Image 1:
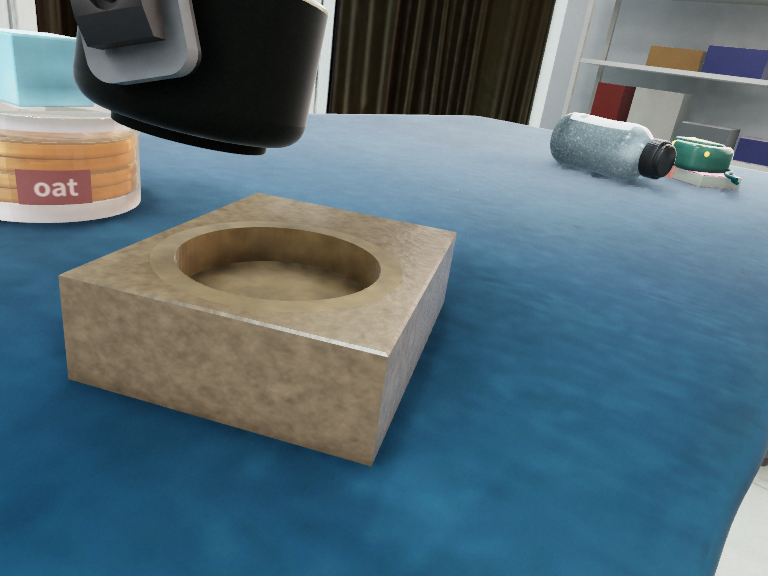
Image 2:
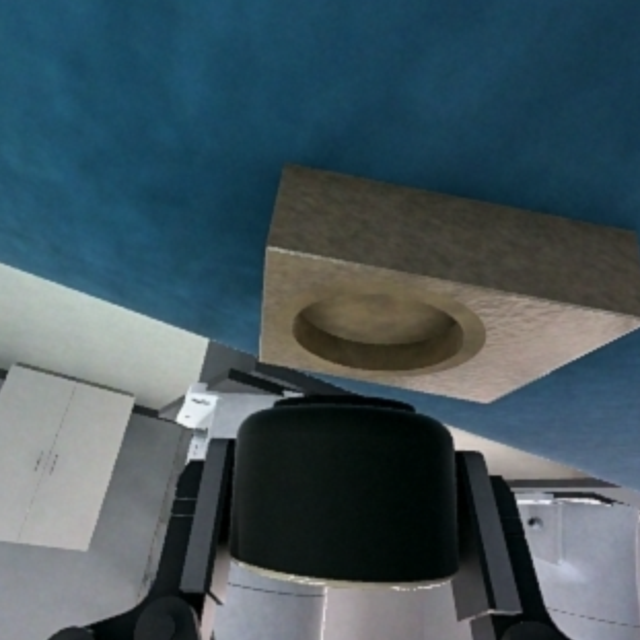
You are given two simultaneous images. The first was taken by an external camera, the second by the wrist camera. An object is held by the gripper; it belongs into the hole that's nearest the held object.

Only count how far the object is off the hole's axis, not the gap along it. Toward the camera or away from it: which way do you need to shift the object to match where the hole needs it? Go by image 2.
Away
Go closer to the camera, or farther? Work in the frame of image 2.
Farther.
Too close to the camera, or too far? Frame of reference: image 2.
Too close.
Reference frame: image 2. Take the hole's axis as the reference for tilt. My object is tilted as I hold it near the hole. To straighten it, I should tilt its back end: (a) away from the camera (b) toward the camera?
b
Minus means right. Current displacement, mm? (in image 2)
7.8 mm
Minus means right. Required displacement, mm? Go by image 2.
-7.8 mm
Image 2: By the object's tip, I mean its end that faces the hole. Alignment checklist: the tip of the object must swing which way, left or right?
right
